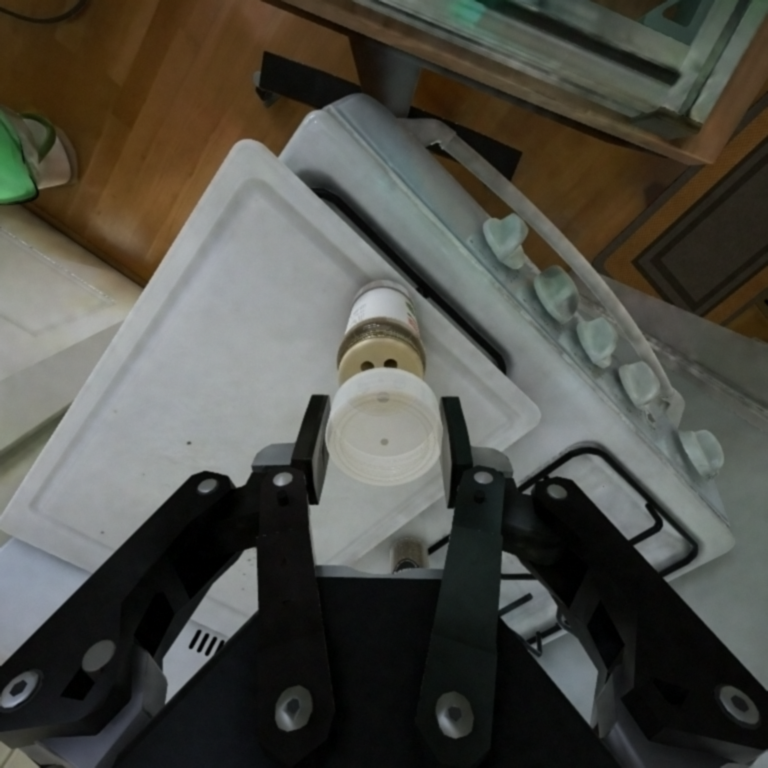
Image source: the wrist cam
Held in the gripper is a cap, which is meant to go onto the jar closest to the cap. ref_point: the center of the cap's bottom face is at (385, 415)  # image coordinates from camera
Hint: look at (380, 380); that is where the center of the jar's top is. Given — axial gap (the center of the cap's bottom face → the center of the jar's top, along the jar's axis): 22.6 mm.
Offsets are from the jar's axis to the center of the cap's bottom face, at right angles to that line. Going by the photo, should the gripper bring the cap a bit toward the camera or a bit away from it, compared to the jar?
A bit toward the camera, 4.4 mm.
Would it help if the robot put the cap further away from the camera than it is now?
No
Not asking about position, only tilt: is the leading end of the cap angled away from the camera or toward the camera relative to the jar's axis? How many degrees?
toward, 1 degree
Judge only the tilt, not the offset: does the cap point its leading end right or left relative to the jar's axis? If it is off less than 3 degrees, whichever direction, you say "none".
none
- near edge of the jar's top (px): (382, 339)
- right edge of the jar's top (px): (424, 382)
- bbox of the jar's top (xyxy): [337, 340, 423, 417]
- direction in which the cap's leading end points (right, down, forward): [0.02, -0.47, 0.88]
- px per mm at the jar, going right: 2.2
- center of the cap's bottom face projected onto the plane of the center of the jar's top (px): (385, 389)
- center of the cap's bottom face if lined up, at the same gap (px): (379, 406)
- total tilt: 1 degree
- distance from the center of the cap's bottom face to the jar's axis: 5.1 mm
